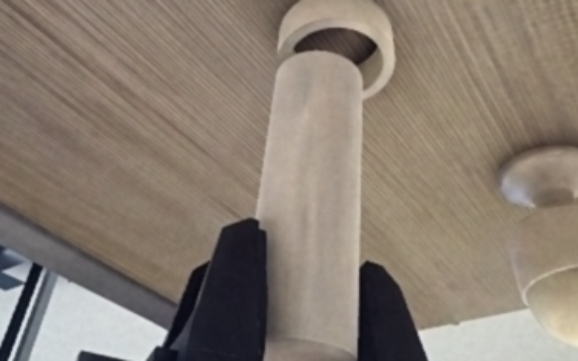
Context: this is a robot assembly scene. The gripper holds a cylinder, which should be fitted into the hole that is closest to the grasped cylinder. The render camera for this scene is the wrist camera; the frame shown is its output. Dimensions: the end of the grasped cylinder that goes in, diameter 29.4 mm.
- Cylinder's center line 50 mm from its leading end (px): [308, 210]
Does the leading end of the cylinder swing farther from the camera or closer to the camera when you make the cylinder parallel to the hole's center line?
Farther
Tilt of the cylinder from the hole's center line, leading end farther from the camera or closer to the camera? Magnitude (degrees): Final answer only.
Closer, 5 degrees
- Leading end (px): [319, 79]
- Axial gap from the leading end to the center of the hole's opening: 6.7 mm
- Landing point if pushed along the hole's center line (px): [319, 65]
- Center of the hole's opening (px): [335, 65]
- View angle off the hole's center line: 42 degrees
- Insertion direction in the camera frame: [0.04, -0.73, 0.68]
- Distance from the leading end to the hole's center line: 5.6 mm
